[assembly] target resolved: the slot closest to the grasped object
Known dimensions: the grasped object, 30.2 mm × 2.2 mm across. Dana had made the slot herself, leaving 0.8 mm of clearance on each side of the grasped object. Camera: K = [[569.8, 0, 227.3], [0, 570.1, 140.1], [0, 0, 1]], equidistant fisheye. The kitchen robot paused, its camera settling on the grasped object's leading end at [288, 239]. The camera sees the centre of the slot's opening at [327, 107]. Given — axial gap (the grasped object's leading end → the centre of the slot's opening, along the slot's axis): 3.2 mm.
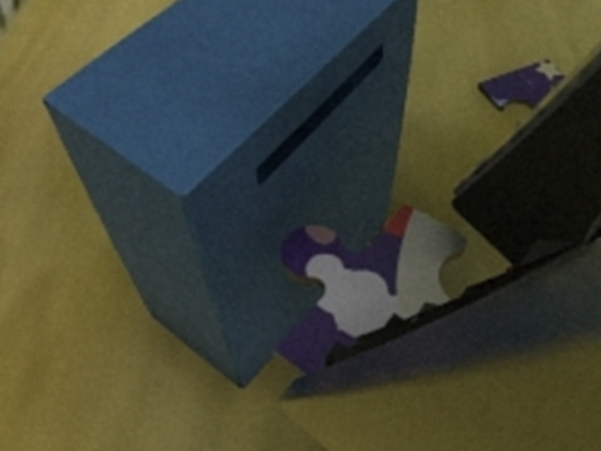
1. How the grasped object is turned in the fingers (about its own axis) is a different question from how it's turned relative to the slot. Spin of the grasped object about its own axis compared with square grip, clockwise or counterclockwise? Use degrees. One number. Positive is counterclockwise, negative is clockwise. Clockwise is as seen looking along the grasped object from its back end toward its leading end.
0
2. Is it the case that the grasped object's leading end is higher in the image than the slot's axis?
No
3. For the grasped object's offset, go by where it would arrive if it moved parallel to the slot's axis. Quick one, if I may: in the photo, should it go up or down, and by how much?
Up, 19.4 mm
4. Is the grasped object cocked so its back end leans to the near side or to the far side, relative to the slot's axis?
Near side
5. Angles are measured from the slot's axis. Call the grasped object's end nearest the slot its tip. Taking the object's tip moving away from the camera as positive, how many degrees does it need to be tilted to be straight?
-5°
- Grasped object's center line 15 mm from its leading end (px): [371, 291]
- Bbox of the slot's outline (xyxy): [255, 41, 384, 187]
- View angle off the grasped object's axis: 65°
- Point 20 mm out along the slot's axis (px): [451, 170]
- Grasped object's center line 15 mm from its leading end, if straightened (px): [373, 292]
